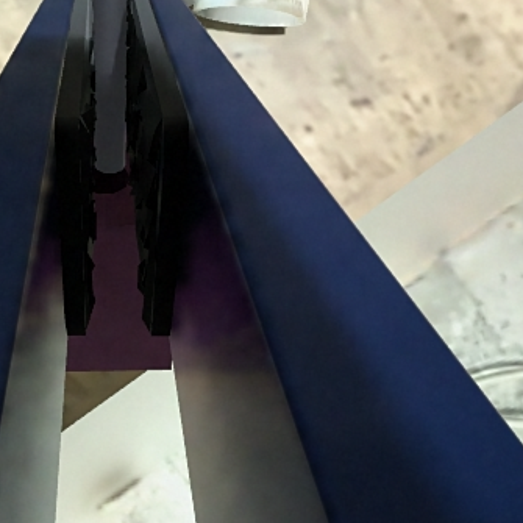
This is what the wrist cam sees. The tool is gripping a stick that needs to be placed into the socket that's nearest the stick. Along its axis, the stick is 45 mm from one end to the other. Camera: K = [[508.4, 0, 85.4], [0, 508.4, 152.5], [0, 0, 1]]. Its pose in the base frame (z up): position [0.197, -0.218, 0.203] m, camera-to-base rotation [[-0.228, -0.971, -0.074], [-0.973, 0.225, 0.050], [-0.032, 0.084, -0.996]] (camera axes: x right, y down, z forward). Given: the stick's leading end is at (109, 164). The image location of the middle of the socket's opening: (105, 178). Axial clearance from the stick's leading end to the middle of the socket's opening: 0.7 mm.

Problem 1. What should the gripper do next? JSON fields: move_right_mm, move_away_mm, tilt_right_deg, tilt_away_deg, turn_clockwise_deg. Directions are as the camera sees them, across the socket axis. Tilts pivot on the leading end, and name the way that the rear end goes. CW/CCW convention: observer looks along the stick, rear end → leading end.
{"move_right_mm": -0.9, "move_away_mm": -3.2, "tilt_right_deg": -1, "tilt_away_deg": -4, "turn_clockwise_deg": 0}
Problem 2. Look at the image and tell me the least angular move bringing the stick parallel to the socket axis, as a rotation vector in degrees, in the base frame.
[-1, -4, 1]
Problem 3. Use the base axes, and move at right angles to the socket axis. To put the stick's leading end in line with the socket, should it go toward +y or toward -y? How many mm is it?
+y, 1.2 mm
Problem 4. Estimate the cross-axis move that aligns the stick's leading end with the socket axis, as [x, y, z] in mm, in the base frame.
[-1.4, 1.2, 2.7]
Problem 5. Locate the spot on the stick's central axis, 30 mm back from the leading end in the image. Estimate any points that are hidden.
(109, 10)
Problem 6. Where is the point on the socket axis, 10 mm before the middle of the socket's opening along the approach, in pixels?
(103, 134)
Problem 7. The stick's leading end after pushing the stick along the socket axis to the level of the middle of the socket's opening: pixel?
(109, 167)
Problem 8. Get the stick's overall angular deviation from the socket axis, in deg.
4°
